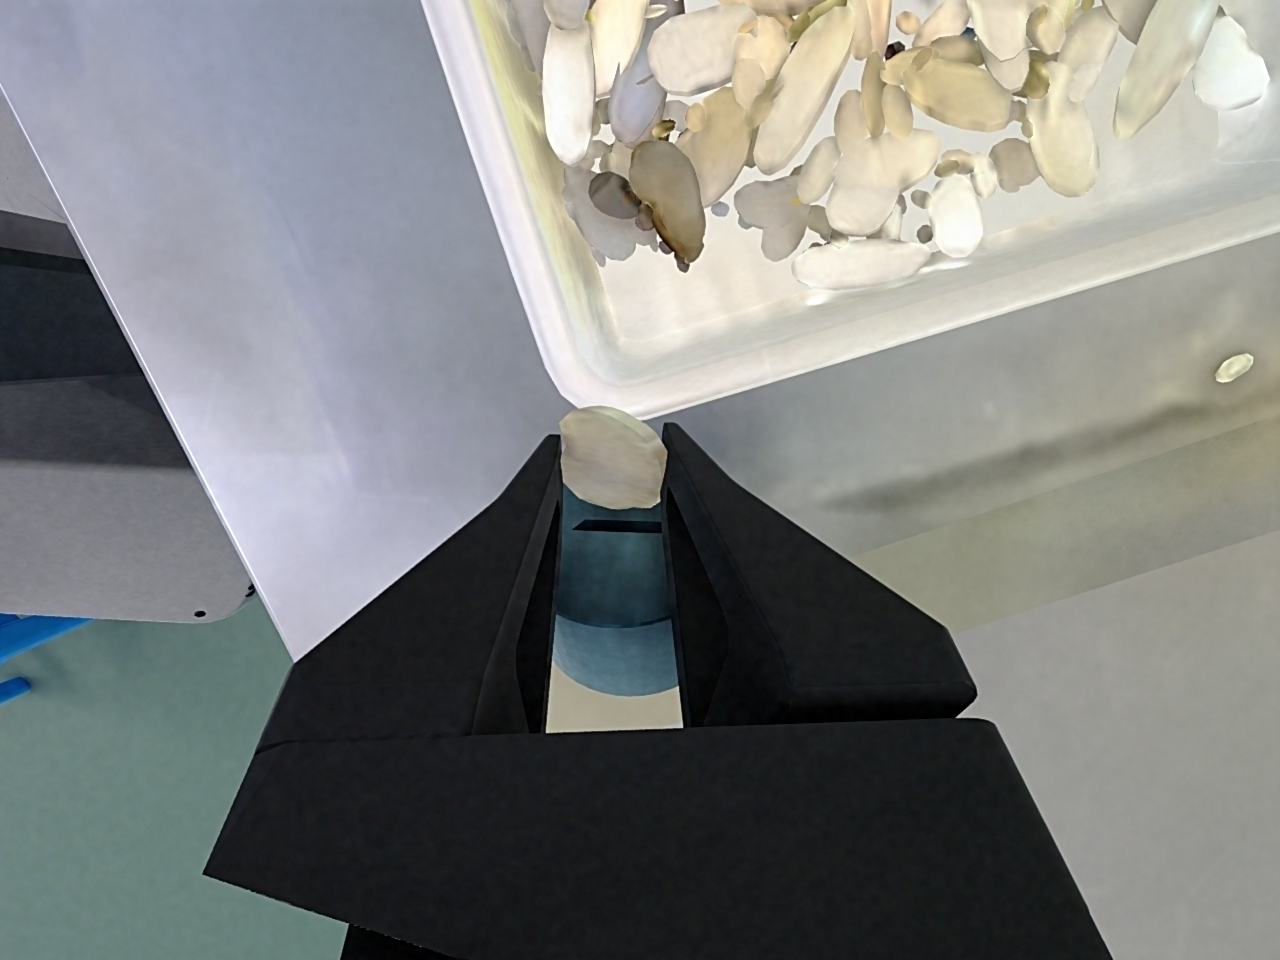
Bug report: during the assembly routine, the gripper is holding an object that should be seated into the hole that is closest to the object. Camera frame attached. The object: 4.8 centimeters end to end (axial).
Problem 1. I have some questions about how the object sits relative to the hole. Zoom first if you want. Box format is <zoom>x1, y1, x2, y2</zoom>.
<zoom>470, 250, 820, 600</zoom>
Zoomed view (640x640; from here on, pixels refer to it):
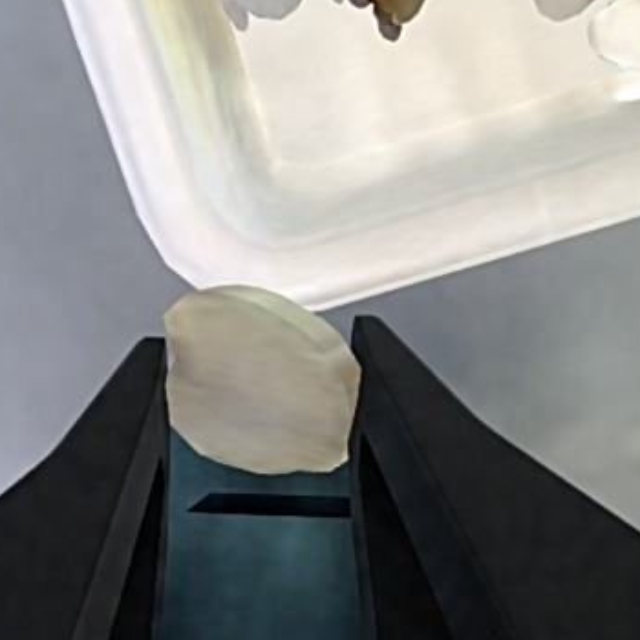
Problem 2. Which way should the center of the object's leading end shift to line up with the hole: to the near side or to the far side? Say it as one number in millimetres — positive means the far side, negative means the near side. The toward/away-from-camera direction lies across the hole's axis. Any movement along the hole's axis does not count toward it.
-5.1
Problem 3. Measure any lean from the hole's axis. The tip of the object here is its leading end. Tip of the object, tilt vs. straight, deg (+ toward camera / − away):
-22°
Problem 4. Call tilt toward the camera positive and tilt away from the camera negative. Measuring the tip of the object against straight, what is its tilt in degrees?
-22°
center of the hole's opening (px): (283, 505)
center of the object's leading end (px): (275, 468)
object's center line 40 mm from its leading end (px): (245, 327)
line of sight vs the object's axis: 22 degrees
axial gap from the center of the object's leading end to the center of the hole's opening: 2.3 mm
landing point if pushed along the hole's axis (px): (277, 479)
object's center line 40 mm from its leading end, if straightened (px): (242, 226)
